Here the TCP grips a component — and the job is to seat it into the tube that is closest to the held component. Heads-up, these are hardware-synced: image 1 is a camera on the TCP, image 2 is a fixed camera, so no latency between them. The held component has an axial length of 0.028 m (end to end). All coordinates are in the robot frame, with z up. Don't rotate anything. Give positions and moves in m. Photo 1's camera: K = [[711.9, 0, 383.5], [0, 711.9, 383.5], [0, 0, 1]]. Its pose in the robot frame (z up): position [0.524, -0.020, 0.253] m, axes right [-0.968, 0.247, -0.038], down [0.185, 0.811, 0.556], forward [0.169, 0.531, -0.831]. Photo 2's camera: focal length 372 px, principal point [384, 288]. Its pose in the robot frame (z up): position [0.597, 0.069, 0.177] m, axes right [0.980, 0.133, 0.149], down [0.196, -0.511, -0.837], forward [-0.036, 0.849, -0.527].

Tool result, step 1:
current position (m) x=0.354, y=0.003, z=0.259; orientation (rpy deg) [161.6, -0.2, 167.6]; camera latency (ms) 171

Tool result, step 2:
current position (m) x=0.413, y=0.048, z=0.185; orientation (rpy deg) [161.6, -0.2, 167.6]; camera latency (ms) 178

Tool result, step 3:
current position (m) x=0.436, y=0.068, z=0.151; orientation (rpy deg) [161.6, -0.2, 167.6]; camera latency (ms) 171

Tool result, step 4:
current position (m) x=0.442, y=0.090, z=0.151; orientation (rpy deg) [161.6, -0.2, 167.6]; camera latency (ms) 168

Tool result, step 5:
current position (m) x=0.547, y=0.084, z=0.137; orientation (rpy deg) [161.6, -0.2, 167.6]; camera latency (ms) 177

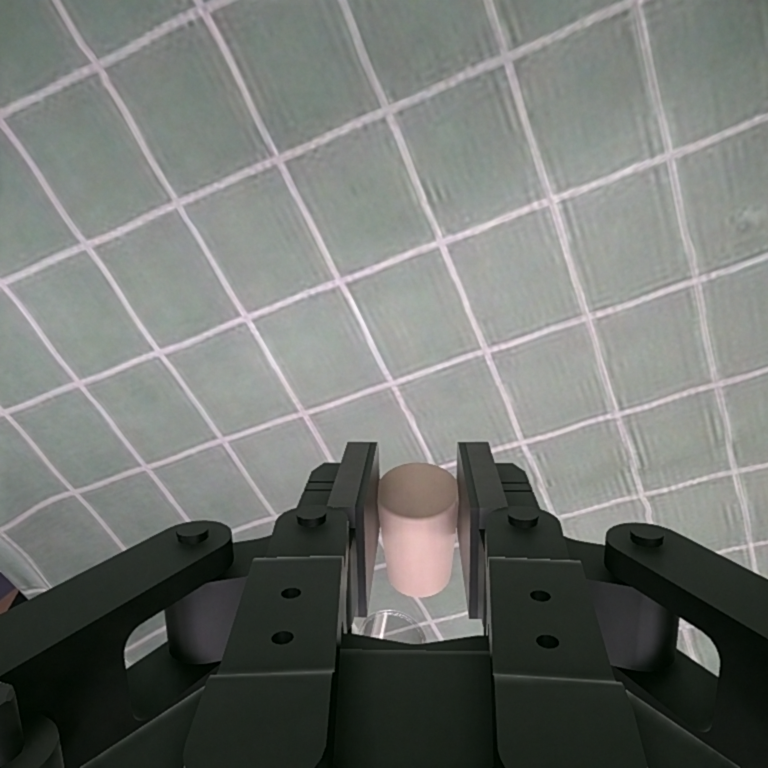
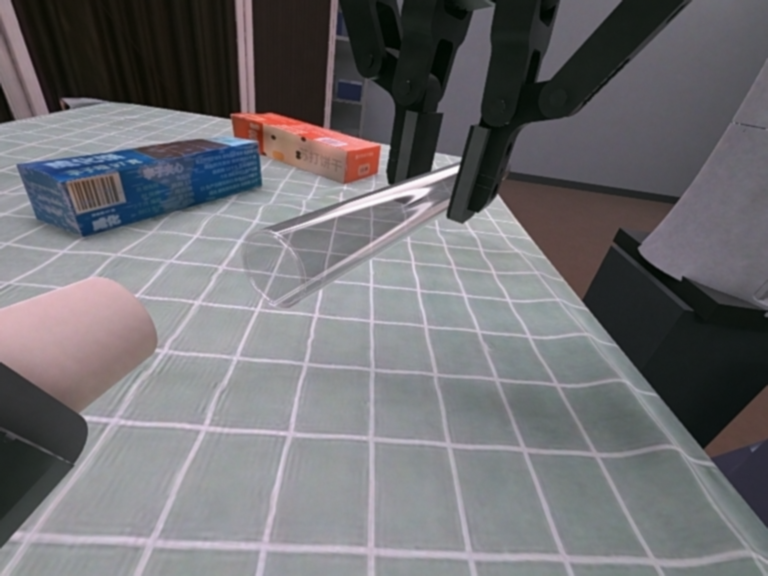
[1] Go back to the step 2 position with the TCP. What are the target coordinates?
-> x=0.413, y=0.048, z=0.185
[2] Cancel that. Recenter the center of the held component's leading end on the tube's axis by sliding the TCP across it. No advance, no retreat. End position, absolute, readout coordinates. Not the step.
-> x=0.549, y=0.083, z=0.134
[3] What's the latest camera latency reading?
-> 177 ms
